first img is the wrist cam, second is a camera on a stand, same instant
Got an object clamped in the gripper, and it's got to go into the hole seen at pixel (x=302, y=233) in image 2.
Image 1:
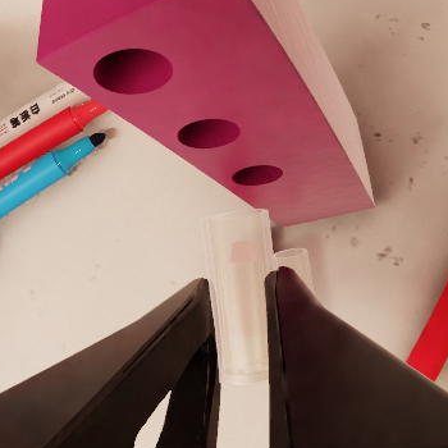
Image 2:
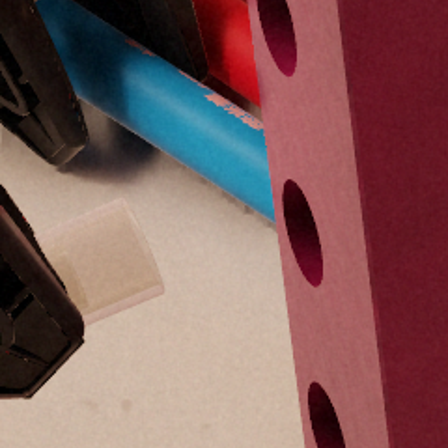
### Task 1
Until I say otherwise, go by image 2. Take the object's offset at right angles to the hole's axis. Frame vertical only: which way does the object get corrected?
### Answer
Toward the bottom

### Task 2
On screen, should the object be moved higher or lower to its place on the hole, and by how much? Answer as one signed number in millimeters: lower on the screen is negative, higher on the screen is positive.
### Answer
-4.3 mm

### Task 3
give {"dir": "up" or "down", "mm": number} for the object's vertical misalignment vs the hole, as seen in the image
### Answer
{"dir": "up", "mm": 4.3}

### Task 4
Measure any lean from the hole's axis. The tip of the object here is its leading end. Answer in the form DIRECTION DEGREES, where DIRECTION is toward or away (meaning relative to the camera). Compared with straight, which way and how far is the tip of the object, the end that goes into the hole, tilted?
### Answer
toward 8.5

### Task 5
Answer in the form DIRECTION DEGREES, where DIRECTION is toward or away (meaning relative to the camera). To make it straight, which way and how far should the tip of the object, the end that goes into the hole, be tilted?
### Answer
away 8.5

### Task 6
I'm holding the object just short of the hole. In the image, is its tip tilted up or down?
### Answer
Up

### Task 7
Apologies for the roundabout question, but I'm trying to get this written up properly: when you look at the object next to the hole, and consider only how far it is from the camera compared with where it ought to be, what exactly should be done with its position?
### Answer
Move it farther from the camera

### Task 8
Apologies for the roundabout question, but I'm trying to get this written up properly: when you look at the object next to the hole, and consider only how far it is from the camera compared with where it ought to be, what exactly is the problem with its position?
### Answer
It's too close to the camera
